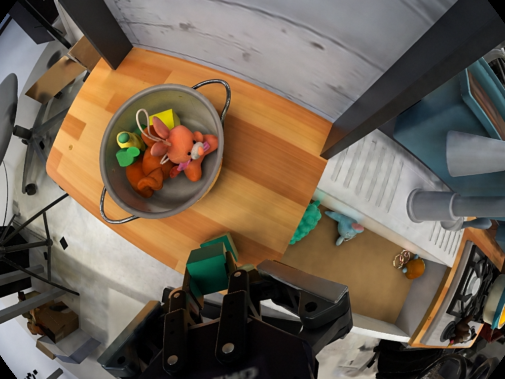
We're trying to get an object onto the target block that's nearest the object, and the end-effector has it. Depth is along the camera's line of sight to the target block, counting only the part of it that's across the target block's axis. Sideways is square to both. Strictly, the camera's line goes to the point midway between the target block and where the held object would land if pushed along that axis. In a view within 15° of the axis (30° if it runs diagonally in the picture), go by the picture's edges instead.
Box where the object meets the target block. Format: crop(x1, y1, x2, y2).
crop(160, 200, 260, 300)
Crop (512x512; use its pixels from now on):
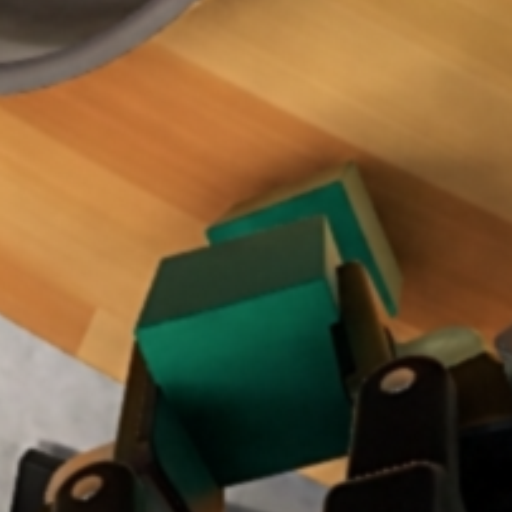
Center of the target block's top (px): (300, 274)
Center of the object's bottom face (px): (269, 311)
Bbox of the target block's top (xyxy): [203, 180, 398, 364]
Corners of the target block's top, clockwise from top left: (203, 230), (341, 180), (398, 317), (260, 364)
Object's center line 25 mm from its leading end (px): (262, 379)
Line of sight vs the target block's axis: 16.3°
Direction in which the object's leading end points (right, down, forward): [-0.14, -0.08, 0.99]
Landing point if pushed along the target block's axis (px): (291, 273)
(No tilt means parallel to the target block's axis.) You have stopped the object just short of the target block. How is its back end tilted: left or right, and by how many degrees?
Right, 9.6°
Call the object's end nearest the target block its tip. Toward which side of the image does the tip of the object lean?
Left
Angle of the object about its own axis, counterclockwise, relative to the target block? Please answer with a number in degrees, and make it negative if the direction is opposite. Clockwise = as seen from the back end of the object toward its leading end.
-4.6
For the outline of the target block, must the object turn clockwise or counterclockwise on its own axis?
Counterclockwise
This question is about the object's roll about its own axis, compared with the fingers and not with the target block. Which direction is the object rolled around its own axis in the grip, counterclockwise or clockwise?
Clockwise
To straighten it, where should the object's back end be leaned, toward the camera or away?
It should be leaned toward the camera.
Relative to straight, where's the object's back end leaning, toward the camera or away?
It's leaning away from the camera.
